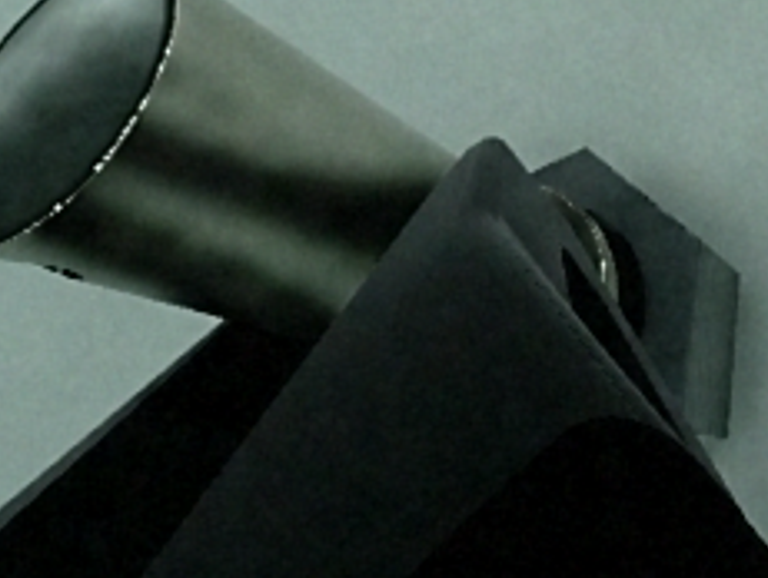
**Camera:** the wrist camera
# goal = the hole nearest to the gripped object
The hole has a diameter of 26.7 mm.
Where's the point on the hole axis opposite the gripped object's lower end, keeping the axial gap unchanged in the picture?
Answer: [490, 272]
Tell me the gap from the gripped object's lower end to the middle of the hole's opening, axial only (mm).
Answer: 21 mm
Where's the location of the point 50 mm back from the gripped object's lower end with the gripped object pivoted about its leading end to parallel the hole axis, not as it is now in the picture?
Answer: [214, 177]
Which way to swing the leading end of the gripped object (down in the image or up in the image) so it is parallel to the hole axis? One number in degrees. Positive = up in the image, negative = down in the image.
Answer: 1
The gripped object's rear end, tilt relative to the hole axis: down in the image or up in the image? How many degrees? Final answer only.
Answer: Up, 1 degree
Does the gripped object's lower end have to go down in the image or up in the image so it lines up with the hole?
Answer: Up
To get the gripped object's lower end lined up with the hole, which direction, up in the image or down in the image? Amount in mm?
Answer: Up, 2 mm
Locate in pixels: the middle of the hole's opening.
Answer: [556, 300]
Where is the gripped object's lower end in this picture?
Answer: [517, 298]
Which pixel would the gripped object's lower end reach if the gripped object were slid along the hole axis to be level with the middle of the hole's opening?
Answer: [582, 324]
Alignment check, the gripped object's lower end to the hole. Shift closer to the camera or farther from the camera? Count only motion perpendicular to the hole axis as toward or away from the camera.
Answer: Farther
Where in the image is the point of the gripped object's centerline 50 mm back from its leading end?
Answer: [215, 158]
